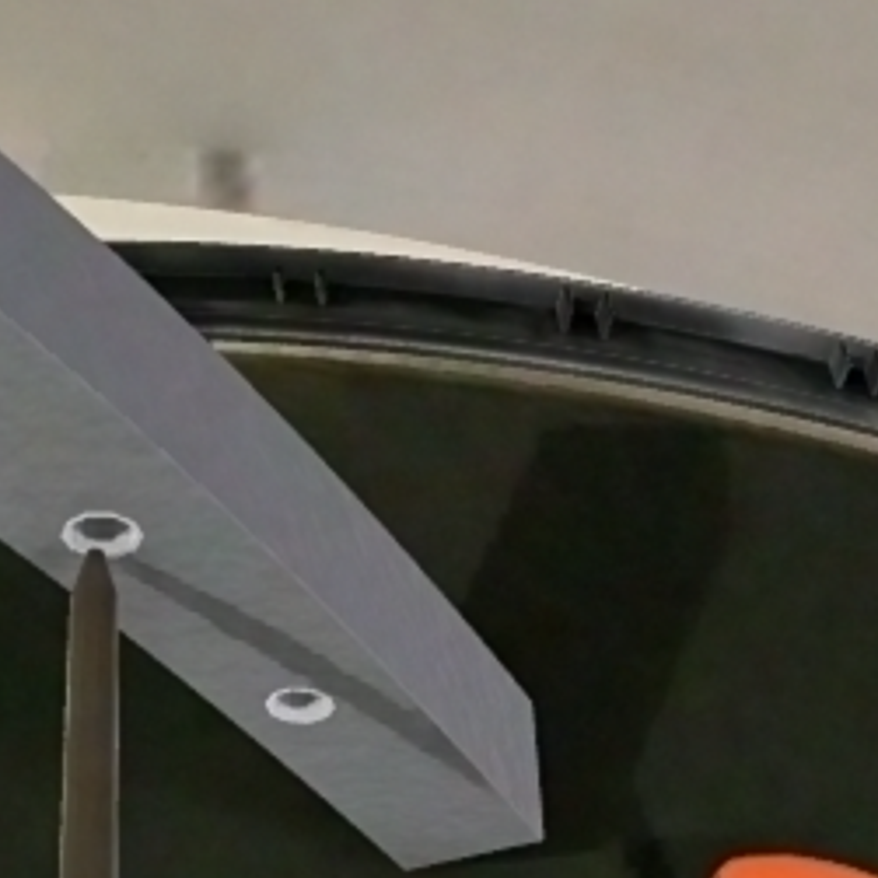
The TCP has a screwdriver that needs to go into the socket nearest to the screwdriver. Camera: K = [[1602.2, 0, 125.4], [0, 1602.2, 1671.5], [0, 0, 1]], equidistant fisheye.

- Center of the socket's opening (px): (102, 535)
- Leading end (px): (95, 555)
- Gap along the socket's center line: 0.20 cm
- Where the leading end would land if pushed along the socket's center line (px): (95, 543)
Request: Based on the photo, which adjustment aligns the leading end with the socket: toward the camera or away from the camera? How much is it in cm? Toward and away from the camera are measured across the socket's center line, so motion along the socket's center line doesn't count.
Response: Toward, 0.15 cm
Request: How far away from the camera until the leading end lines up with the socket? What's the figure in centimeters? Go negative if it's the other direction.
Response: -0.15
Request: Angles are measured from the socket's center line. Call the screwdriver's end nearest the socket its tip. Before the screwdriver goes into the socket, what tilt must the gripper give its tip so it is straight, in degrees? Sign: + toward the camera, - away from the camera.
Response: +15°
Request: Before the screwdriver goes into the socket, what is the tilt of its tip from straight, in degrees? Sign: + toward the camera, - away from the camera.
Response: -15°
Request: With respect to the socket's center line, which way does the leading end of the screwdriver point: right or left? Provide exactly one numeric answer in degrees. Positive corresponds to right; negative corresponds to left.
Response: -1
